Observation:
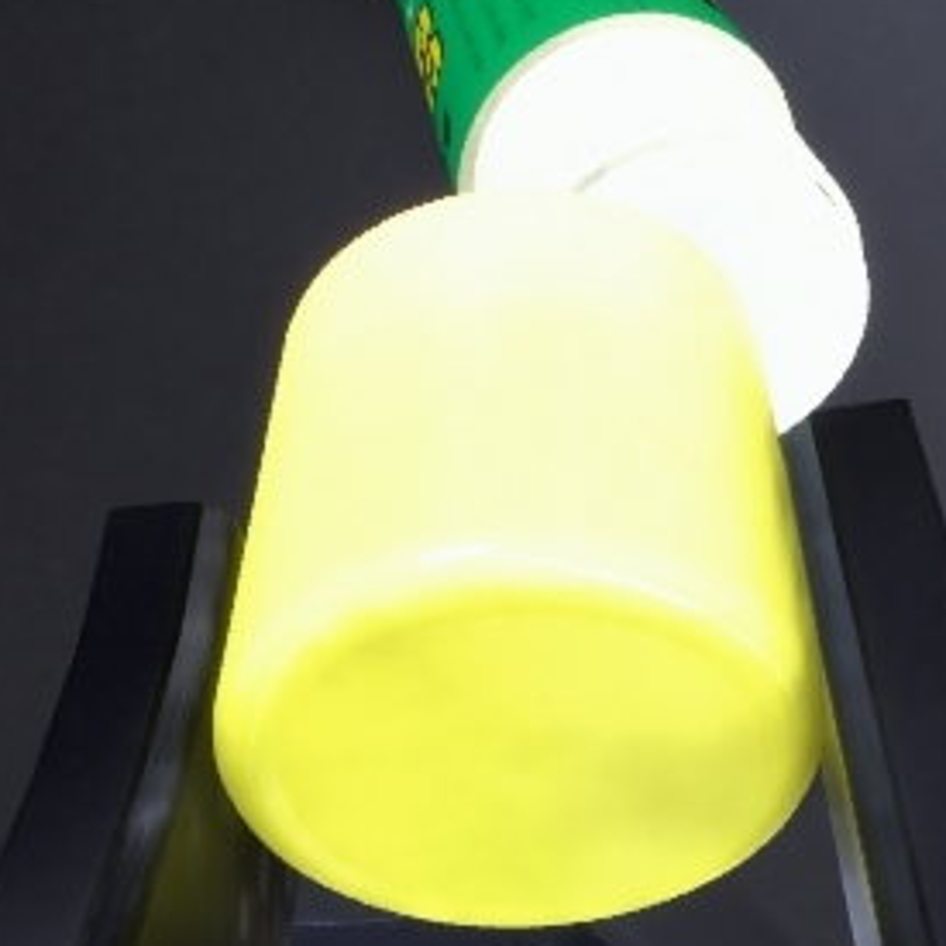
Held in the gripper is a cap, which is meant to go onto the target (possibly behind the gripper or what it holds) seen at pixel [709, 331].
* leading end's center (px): (525, 386)
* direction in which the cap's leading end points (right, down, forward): [-0.06, -0.61, 0.79]
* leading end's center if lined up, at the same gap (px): (741, 393)
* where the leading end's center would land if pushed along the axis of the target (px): (506, 322)
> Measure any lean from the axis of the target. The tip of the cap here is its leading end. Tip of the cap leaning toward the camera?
Yes
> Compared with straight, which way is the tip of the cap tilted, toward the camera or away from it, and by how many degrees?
Toward the camera, 3°
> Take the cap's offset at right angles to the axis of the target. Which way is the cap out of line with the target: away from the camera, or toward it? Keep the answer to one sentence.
It is out of line toward the camera.
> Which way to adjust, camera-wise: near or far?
Far.
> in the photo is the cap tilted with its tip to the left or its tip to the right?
right
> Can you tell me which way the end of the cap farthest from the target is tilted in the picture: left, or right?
Left
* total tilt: 12°
